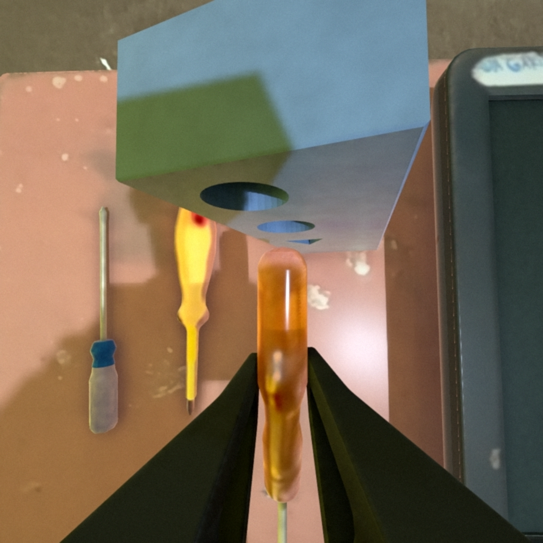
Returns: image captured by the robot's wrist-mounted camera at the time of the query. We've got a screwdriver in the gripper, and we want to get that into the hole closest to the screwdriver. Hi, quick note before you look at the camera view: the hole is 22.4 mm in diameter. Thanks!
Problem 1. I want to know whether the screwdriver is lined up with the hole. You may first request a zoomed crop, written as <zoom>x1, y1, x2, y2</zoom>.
<zoom>150, 170, 410, 430</zoom>
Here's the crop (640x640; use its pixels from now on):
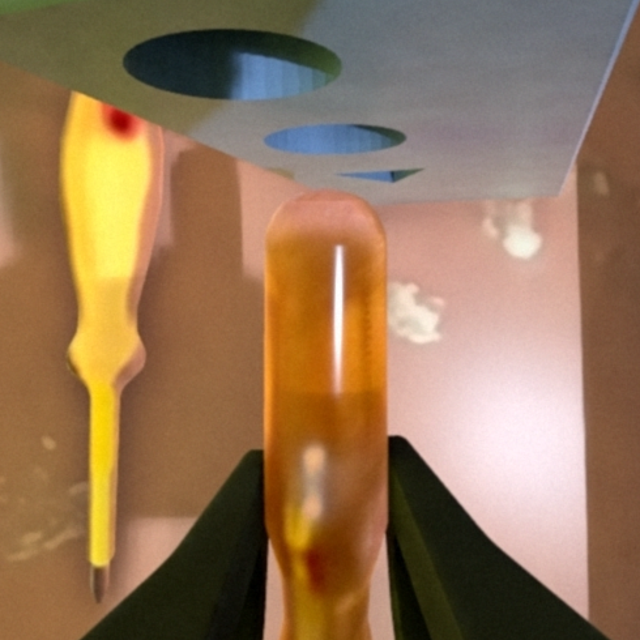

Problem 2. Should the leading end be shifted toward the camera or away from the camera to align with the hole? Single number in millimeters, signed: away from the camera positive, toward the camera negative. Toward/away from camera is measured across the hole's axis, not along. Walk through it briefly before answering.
Leading end at [325, 187], hole at [334, 140]
Gap along the axis ≈ 7.7 mm
Pushed straight in, it lands at [325, 137]
Its miss has a component of 3.2 px toward the camera
Scale that way ≈ 1.37 px/mm
Offset = 3.2 / 1.37 = 2.3 mm
=> 2.3

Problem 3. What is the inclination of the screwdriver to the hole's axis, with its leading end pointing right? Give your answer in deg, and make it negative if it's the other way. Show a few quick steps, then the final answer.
Leading end at [325, 187]
50 mm back along its center line: [326, 503]
If it were straight, that would be at [329, 519]
The difference has a component of 3.8 px left
At about 6.47 px/mm, that's 3.8 / 6.47 = 0.6 mm
Its rear end leans asin(0.6 / 50) = 1° that way, so its leading end points right
=> 1

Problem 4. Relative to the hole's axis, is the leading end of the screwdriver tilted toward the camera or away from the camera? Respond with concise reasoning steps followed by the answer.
Leading end at [325, 187]
50 mm back along its center line: [326, 503]
If it were straight, that would be at [329, 519]
The difference has a component of 14.0 px away from the camera
At about 2.31 px/mm, that's 14.0 / 2.31 = 6.1 mm
Its rear end leans asin(6.1 / 50) = 7° that way, so its leading end points toward the camera
=> Toward

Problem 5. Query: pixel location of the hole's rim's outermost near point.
[335, 123]

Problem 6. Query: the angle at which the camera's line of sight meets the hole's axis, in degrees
78 degrees

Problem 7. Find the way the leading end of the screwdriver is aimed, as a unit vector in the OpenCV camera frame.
[0.00, -1.00, -0.08]

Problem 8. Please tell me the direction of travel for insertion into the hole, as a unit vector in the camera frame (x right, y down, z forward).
[-0.01, -1.00, 0.05]

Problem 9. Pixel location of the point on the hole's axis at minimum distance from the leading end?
[335, 189]
